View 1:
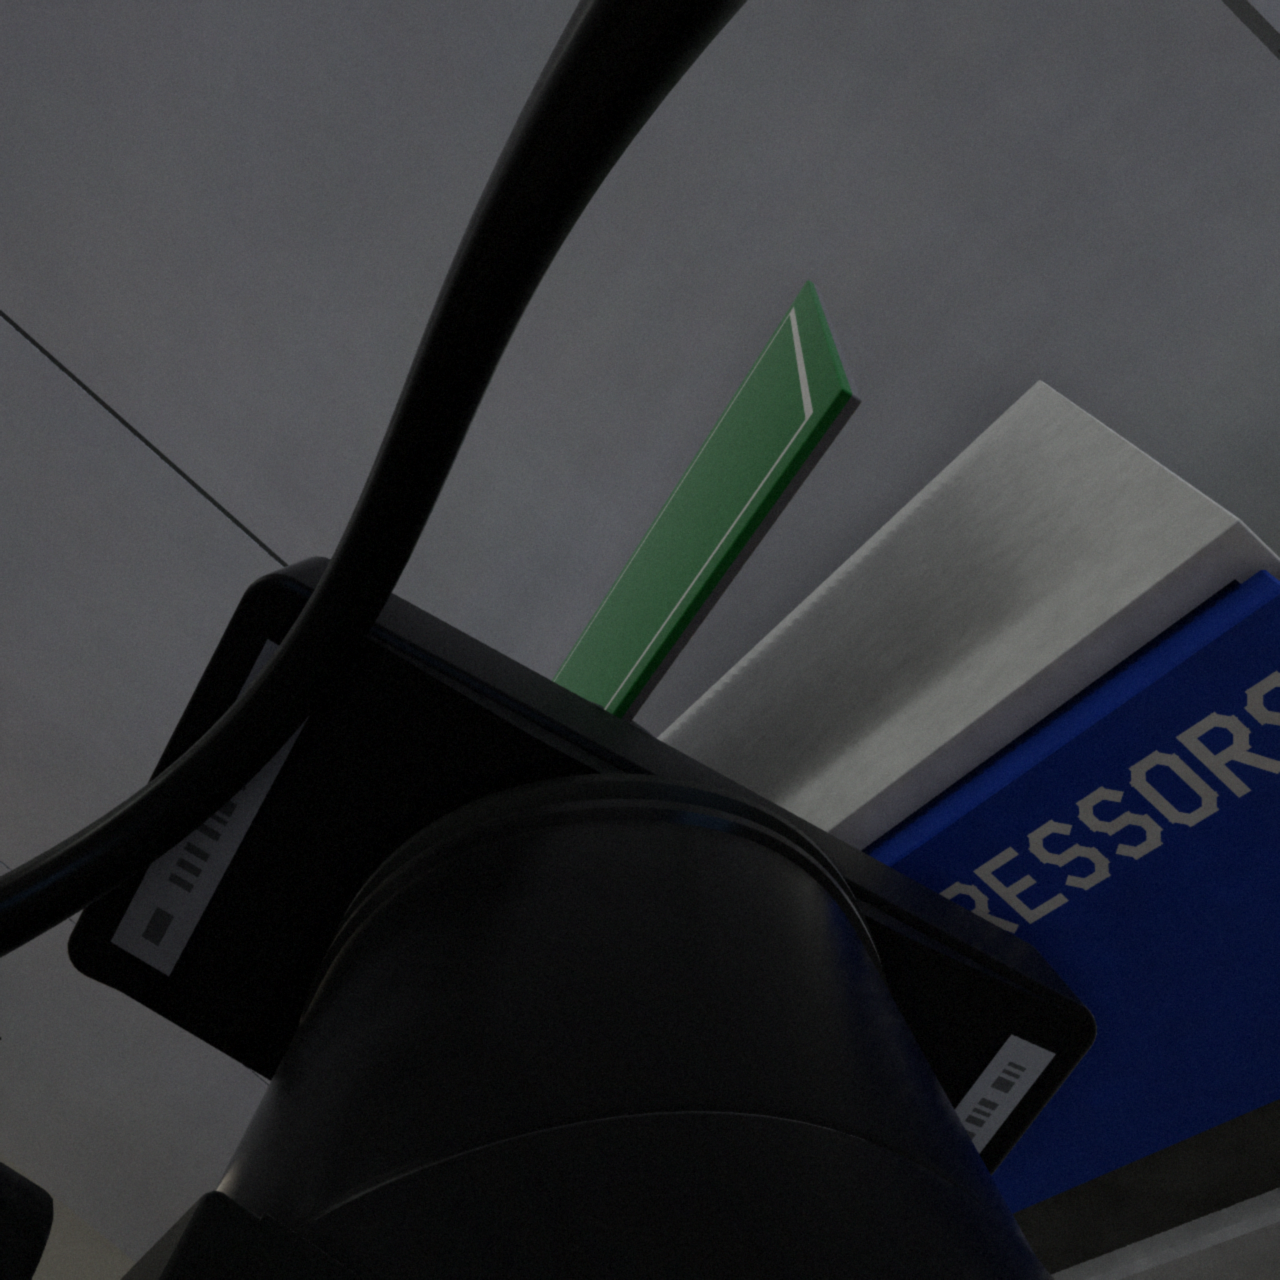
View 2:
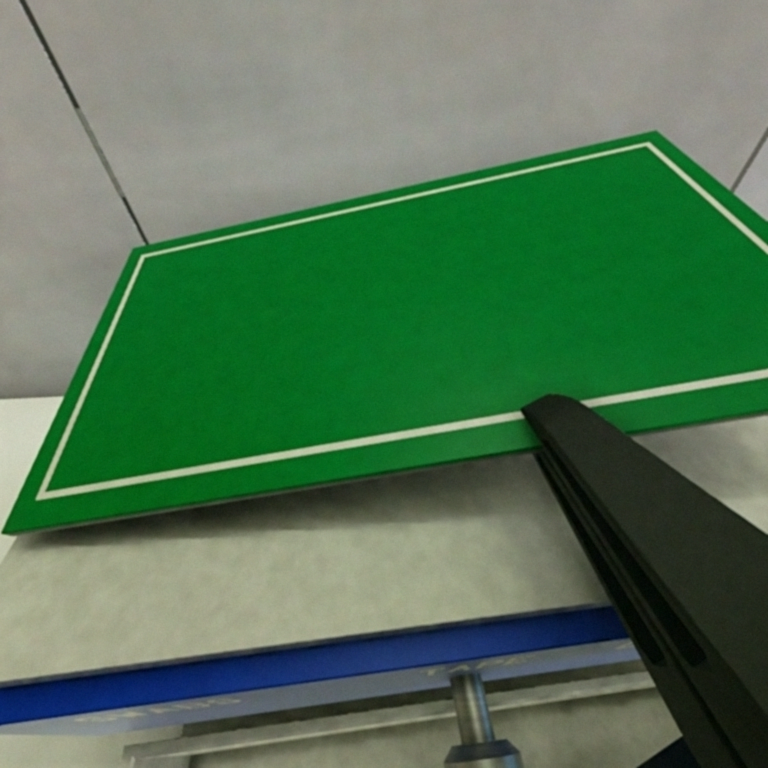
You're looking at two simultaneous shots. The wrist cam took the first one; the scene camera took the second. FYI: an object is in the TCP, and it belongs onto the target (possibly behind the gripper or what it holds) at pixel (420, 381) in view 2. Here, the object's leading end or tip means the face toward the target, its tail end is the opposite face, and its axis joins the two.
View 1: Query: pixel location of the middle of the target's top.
(690, 779)
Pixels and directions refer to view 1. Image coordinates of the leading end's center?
(584, 699)
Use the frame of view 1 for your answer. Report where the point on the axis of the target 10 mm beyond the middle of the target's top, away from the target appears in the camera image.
(663, 754)
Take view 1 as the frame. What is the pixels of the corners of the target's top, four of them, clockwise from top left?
(532, 854), (1040, 377), (1243, 516), (289, 1238)
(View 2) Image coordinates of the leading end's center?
(398, 298)
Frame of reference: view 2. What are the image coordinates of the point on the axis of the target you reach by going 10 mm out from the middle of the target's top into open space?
(421, 363)
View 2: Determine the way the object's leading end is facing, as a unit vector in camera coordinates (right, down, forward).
[0.17, 0.54, 0.83]
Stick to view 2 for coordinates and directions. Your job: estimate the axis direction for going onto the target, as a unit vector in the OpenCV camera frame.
[0.03, 0.70, 0.71]
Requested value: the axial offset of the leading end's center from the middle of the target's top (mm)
36 mm
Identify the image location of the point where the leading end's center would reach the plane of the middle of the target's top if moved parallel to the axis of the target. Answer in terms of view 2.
(398, 371)
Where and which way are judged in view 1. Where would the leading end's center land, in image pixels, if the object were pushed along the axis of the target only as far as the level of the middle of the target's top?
(677, 782)
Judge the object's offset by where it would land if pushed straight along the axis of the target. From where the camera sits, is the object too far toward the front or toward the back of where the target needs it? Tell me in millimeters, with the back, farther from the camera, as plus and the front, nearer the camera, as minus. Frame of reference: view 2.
+6 mm
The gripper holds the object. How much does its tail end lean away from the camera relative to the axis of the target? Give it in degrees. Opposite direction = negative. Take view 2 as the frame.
-12
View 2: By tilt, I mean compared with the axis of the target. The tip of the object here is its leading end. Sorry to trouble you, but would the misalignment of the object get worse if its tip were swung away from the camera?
Yes
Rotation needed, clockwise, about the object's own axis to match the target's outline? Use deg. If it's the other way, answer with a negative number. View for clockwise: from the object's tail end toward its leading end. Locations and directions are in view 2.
-1
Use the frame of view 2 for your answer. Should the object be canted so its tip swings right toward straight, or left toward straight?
Left
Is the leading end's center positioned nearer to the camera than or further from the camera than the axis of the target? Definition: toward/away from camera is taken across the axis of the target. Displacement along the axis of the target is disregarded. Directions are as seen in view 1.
Further
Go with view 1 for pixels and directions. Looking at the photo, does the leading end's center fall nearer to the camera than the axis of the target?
No
